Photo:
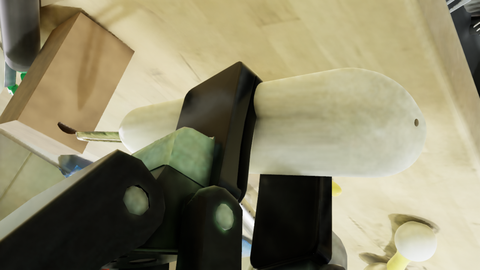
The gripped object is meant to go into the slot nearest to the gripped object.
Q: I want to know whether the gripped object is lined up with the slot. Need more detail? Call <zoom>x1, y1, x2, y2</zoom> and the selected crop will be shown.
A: <zoom>20, 80, 120, 180</zoom>
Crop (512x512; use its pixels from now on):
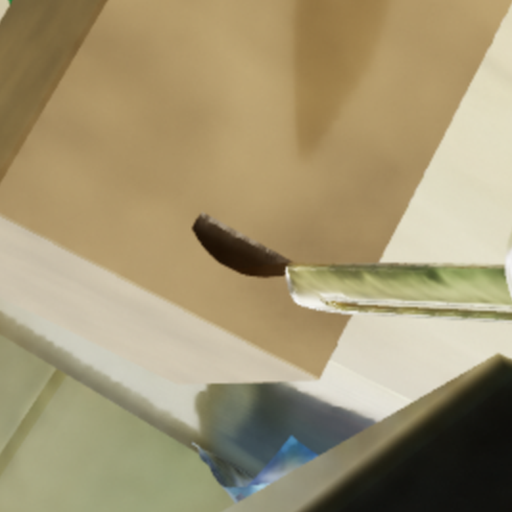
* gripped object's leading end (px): [300, 301]
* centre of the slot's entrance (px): [238, 252]
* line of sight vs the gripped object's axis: 21 degrees
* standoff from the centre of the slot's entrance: 8.4 mm
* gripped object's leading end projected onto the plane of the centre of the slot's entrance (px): [269, 304]
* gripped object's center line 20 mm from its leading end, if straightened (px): [381, 293]
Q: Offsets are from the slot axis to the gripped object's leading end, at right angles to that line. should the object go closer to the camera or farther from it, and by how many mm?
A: closer to the camera, 2.4 mm
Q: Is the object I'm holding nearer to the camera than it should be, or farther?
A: It's farther than it should be.
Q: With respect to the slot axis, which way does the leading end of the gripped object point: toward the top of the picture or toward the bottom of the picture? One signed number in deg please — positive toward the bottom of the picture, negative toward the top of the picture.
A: -1
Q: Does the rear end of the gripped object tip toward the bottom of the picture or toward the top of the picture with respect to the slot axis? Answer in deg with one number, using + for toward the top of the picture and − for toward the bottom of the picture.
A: -1
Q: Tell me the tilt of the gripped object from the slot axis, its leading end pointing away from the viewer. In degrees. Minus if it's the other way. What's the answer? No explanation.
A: 0
